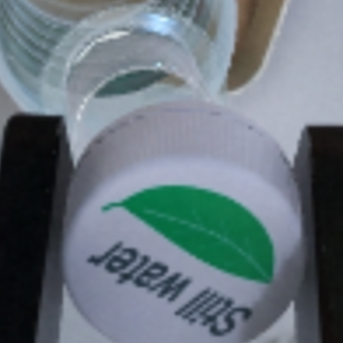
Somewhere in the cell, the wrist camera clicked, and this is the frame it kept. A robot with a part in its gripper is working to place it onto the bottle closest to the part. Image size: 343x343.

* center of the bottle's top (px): (145, 131)
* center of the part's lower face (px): (183, 202)
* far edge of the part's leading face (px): (211, 291)
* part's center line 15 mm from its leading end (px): (184, 264)
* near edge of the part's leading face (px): (152, 102)
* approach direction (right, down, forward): [-0.22, -0.36, 0.91]
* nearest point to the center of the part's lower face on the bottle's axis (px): (165, 197)
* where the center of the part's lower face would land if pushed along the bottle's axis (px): (161, 135)
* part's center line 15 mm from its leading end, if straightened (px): (203, 259)
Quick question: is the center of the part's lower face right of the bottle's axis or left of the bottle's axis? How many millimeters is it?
right, 2.3 mm
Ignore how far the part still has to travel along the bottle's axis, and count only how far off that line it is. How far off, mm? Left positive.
-2.3 mm
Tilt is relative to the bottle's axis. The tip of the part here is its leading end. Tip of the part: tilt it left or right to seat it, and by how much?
Left by 9°
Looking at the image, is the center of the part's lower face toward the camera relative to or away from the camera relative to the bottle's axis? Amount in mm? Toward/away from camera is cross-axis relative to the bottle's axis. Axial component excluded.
away, 1.7 mm
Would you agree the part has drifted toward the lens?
No
